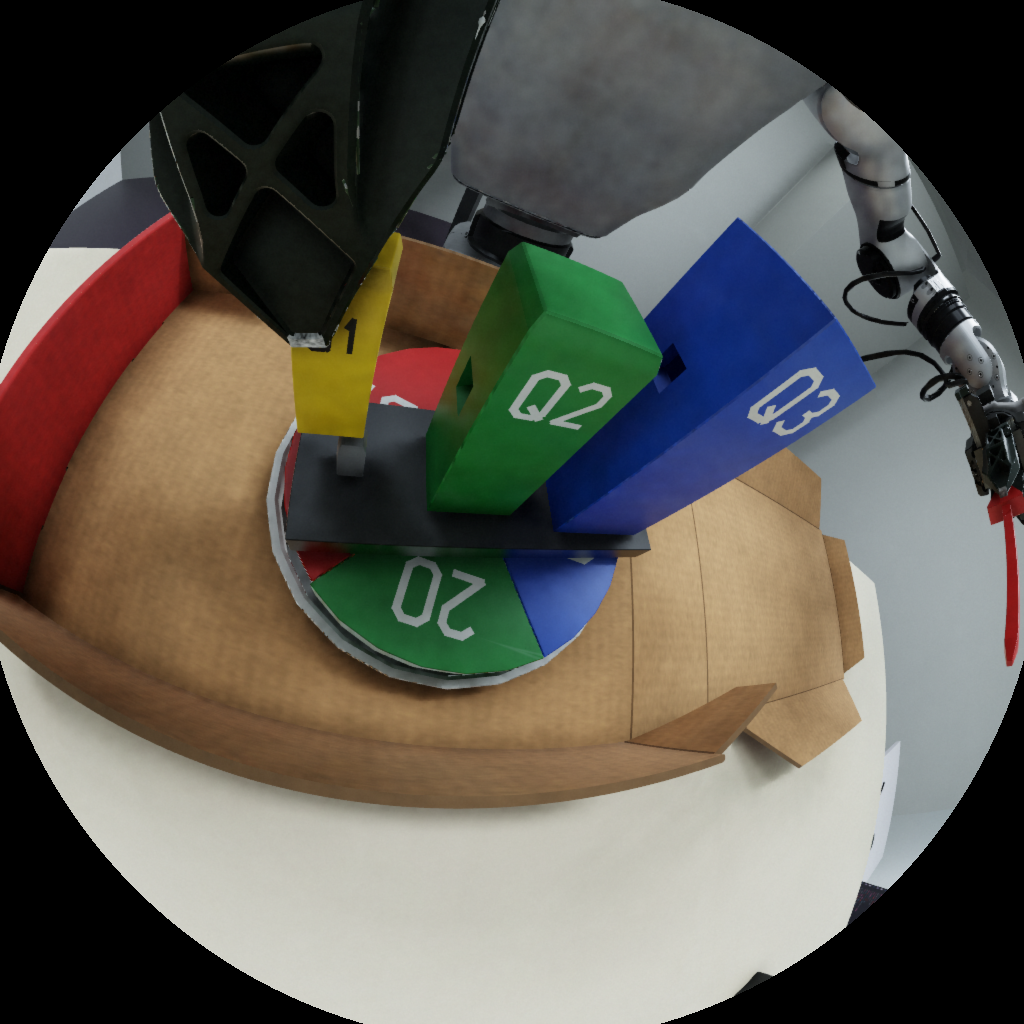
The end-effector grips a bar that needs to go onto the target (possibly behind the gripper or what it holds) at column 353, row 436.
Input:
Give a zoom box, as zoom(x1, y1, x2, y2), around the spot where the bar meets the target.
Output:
zoom(240, 270, 420, 450)
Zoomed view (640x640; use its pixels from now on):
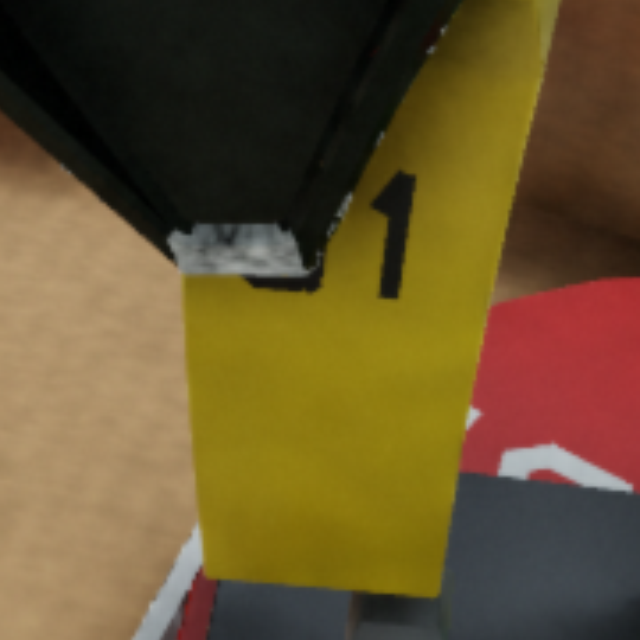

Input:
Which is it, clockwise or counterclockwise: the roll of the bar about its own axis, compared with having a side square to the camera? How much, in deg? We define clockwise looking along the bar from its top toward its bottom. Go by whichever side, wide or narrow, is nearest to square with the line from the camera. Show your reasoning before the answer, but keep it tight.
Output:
Across its bottom, its midline runs from (226, 484) to (450, 505)
Square to the camera, that would run from (224, 495) to (450, 494)
So it's rolled about 7° clockwise
=> clockwise, 7 degrees

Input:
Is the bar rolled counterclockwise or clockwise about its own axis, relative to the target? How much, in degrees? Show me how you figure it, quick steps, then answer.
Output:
Across its bottom, its midline runs from (226, 484) to (450, 505)
Matched to the target, that would run from (226, 484) to (450, 505)
So it's rolled about 0°
=> 0 degrees

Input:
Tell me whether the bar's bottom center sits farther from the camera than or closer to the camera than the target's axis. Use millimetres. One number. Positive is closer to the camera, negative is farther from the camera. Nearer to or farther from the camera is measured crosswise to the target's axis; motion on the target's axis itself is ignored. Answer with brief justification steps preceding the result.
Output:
Bottom at (337, 494), target at (401, 591)
Gap along the axis ≈ 3.4 mm
Pushed straight on, it lands at (336, 528)
Its miss has a component of 61.8 px farther from the camera
Scale that way ≈ 13.28 px/mm
Offset = 61.8 / 13.28 = 4.7 mm
=> -4.7
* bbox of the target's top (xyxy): [349, 548, 452, 635]
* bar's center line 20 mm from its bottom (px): (356, 243)
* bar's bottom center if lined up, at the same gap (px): (404, 558)
